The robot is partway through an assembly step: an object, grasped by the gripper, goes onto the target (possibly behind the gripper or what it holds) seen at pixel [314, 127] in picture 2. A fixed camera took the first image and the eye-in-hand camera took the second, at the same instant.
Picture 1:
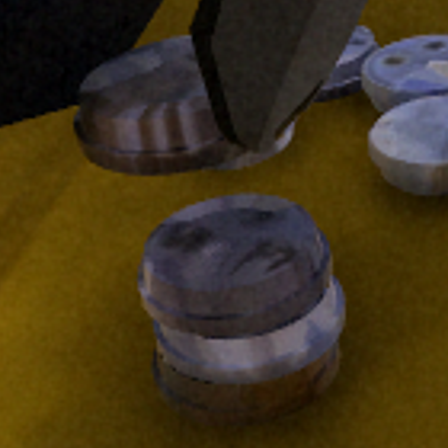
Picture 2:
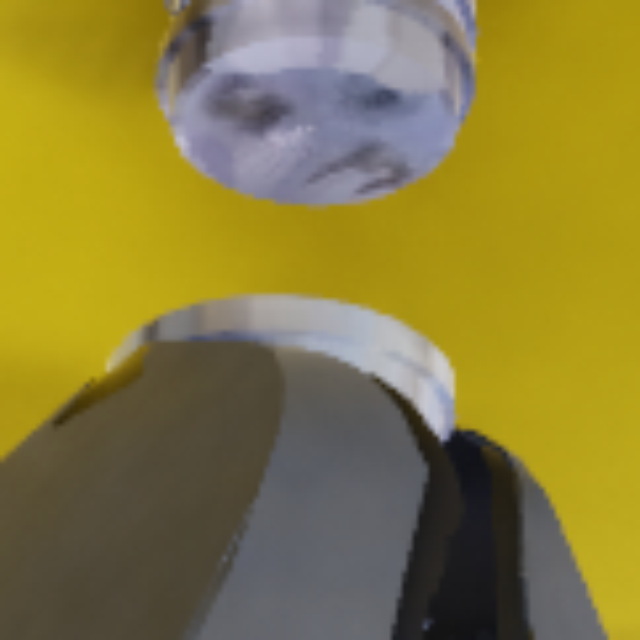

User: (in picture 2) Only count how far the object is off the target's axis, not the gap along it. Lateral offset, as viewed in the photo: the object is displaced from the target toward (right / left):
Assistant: Left
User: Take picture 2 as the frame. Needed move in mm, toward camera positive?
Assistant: 4.9 mm
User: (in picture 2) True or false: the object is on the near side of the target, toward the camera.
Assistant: False
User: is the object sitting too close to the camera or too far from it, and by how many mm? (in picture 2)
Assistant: too far from the camera, 4.9 mm
